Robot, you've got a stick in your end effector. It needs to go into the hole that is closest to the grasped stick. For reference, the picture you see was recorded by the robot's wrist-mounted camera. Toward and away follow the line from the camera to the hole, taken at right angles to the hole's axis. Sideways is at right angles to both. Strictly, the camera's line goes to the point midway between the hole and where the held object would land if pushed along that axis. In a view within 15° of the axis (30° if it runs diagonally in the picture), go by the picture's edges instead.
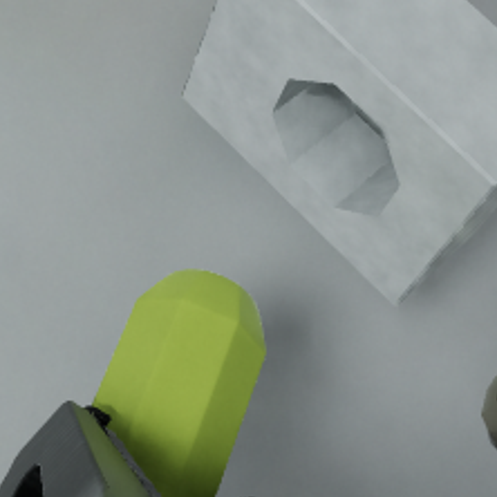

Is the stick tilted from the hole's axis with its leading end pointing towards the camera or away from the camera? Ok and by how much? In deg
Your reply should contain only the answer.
Away, 5°
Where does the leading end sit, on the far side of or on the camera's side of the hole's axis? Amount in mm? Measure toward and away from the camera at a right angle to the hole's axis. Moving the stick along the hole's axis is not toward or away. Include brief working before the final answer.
Leading end at [212, 294], hole at [333, 148]
Gap along the axis ≈ 32.1 mm
Pushed straight in, it lands at [360, 172]
Its miss has a component of 5.4 px towards the camera
Scale that way ≈ 3.86 px/mm
Offset = 5.4 / 3.86 = 1.4 mm
=> Camera's side, 1.4 mm
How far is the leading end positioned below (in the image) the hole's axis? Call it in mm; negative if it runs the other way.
5.3
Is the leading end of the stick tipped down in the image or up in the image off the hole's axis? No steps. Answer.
Up
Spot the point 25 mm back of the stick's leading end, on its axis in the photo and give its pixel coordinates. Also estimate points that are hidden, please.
[149, 456]
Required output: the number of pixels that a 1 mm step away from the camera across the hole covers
3.8
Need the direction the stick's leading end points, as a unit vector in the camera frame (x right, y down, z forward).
[0.32, -0.79, 0.52]
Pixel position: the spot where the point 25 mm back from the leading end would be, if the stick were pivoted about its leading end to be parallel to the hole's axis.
[77, 406]
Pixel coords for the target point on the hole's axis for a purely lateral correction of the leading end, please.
[184, 268]
